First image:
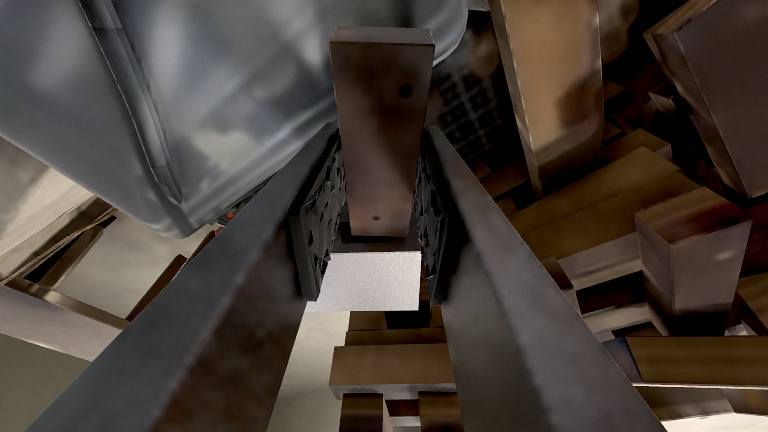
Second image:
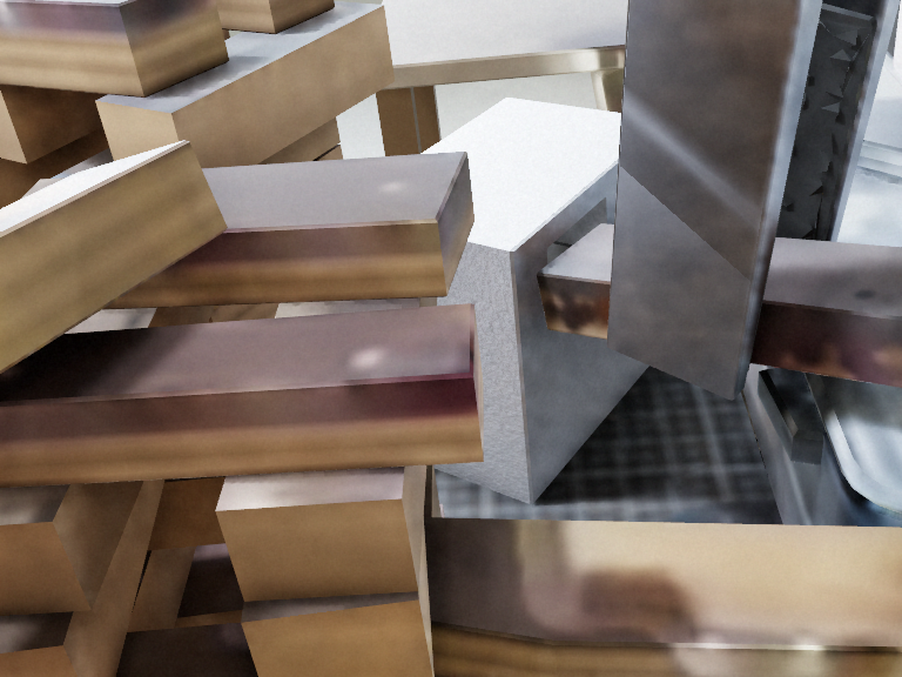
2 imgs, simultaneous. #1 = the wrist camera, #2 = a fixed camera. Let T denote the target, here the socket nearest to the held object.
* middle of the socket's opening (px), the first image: (362, 231)
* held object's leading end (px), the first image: (380, 224)
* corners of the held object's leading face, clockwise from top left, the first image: (354, 213), (406, 214), (407, 237), (351, 235)
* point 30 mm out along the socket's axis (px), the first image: (353, 168)
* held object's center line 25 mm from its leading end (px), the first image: (380, 178)
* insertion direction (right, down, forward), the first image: [0.05, 0.77, 0.64]
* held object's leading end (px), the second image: (573, 275)
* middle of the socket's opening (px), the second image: (578, 251)
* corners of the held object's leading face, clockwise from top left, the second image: (534, 273), (600, 222), (609, 277), (546, 330)
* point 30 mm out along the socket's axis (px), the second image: (725, 284)
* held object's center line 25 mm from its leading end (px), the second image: (692, 289)
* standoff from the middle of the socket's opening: 3.0 mm
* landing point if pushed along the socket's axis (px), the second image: (560, 272)
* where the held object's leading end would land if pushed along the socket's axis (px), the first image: (380, 230)
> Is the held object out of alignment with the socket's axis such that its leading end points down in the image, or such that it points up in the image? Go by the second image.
down
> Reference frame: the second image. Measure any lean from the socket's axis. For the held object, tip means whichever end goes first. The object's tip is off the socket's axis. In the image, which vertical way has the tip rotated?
Down
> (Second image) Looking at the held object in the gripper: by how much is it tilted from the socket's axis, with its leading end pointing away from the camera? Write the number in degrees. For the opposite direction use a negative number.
9
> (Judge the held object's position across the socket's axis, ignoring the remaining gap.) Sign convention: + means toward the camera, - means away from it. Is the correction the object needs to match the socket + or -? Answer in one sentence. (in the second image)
The correction is -.
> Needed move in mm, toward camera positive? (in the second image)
-5.9 mm
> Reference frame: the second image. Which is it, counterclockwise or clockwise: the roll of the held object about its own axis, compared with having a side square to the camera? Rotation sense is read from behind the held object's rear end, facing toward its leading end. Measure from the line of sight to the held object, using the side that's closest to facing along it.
counterclockwise
